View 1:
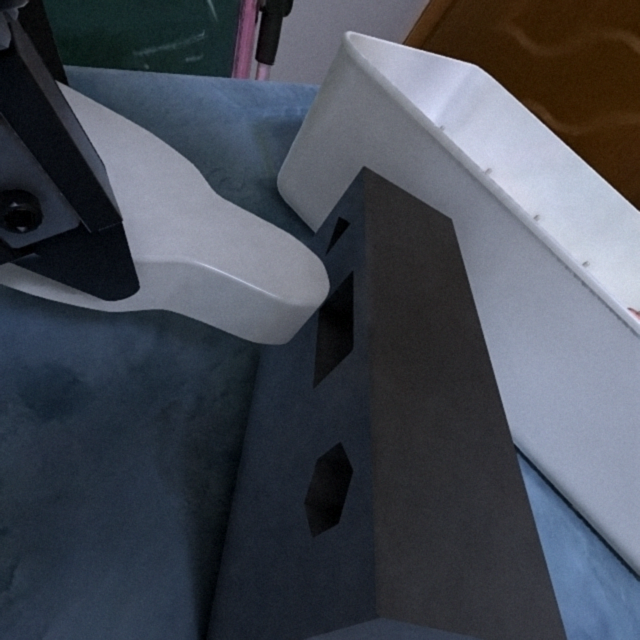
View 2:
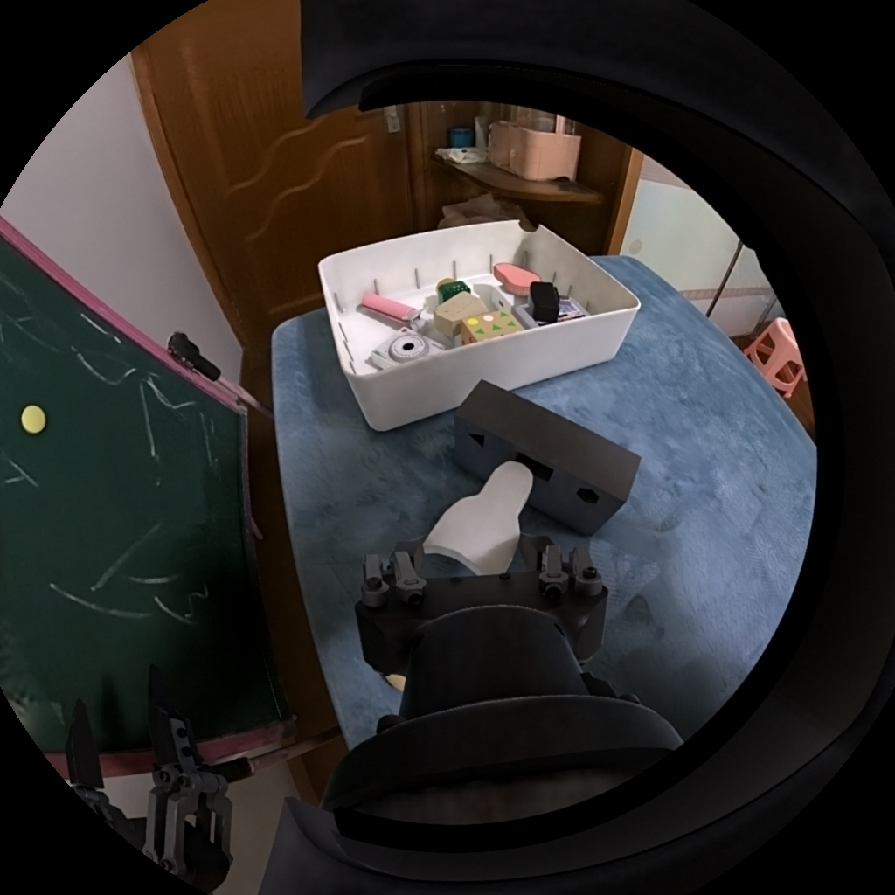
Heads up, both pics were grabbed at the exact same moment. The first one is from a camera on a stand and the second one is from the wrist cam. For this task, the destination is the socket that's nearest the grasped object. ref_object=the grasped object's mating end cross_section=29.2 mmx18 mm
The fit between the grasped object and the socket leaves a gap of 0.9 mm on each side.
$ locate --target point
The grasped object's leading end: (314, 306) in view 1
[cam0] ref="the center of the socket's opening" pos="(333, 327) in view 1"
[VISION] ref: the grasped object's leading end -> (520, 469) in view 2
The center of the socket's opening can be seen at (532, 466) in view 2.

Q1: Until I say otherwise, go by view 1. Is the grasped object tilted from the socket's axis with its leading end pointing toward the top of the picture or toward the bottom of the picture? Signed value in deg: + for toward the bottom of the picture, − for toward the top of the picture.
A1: 1.2
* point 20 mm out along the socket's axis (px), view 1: (270, 298)
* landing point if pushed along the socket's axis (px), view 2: (524, 463)
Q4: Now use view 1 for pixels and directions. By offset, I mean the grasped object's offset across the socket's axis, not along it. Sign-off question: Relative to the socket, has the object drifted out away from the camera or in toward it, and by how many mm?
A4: Out away from the camera, 6.1 mm
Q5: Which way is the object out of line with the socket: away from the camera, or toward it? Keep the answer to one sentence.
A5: It is out of line away from the camera.
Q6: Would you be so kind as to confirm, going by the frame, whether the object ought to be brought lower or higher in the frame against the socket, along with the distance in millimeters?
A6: Lower, 3.2 mm
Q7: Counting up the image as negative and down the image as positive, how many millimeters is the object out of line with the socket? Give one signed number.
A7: -3.2 mm
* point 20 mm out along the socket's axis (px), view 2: (520, 487)
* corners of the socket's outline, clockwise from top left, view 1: (353, 269), (353, 349), (312, 389), (319, 309)
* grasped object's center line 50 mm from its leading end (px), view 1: (145, 223)
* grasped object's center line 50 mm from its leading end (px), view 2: (486, 523)
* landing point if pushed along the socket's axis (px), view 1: (331, 314)
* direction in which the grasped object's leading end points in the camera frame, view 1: [0.85, 0.41, 0.34]
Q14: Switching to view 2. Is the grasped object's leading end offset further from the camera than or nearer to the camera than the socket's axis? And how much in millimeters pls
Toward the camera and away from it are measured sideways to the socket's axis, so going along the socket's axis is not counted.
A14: further, 2.4 mm
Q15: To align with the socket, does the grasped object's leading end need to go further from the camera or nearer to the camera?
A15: nearer
